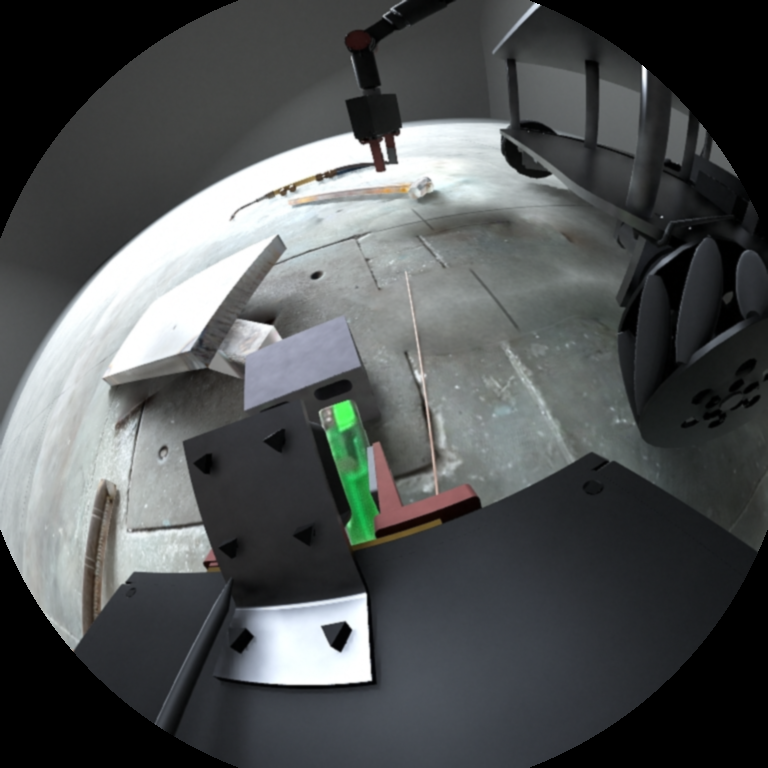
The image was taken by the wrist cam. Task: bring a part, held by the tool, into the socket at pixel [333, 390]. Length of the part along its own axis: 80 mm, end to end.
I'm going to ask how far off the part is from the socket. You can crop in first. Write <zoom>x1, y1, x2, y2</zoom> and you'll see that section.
<zoom>190, 240, 500, 550</zoom>
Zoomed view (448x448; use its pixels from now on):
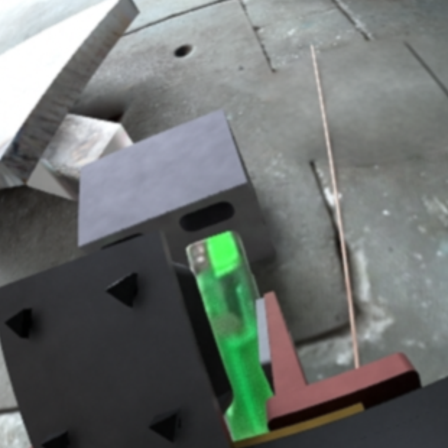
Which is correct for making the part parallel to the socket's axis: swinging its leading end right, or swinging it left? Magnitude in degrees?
right, 0.5°
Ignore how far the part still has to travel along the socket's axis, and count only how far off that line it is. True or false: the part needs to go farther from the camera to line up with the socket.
True
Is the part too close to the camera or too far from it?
Too close
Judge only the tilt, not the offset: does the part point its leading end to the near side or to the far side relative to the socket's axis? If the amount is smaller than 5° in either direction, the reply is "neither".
near side
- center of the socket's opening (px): (207, 217)
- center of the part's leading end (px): (213, 243)
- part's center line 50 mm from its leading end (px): (247, 367)
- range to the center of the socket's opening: 18.8 cm
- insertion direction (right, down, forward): [-0.29, -0.75, 0.59]
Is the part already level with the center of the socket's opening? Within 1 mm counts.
no
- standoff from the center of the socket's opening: 25.5 mm
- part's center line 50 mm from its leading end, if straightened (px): (244, 363)
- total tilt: 7.4°
